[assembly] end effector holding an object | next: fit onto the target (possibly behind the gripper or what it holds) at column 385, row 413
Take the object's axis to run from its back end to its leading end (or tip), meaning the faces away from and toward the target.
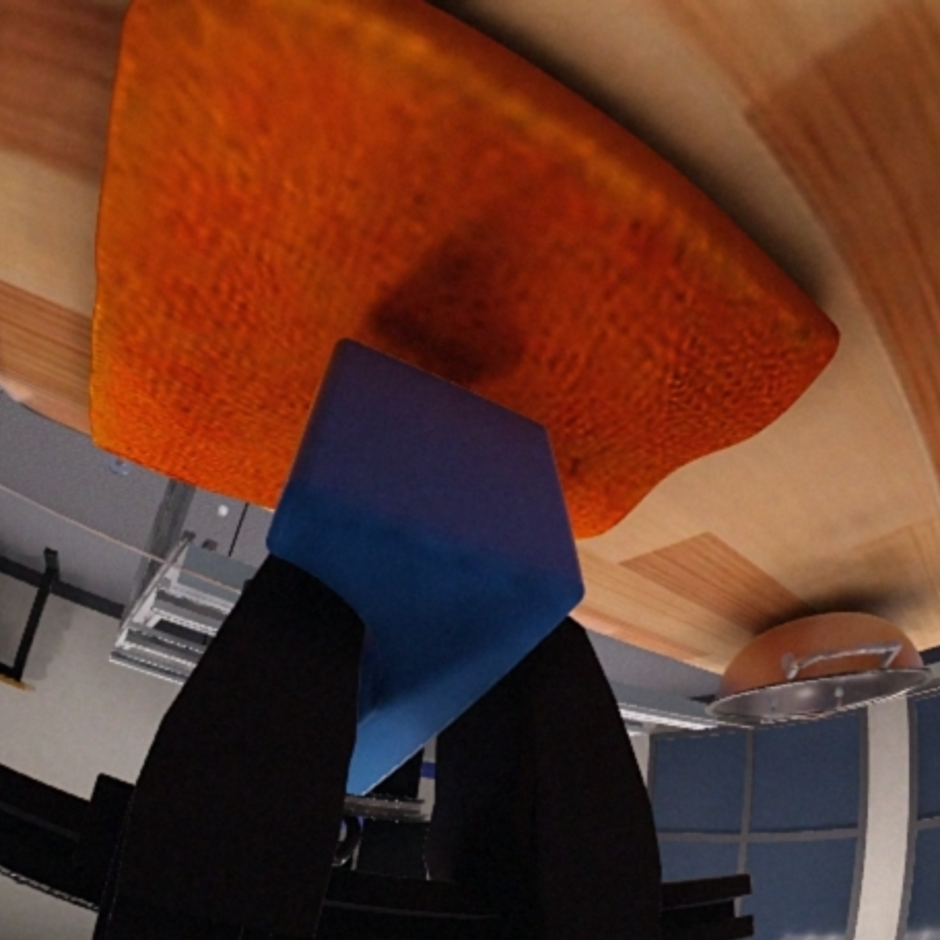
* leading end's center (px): (363, 533)
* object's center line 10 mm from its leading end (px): (356, 581)
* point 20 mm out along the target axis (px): (362, 527)
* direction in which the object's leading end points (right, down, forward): [0.08, -0.63, 0.78]
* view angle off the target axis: 54 degrees
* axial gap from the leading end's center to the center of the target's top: 17.0 mm
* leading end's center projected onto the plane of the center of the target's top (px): (381, 443)

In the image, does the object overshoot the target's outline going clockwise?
No.

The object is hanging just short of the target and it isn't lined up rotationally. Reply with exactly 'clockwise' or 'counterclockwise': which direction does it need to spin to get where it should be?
clockwise

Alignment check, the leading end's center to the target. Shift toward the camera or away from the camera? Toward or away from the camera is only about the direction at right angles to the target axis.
toward

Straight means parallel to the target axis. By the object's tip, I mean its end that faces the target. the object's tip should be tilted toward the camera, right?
yes

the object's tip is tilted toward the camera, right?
no

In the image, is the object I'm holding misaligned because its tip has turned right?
No
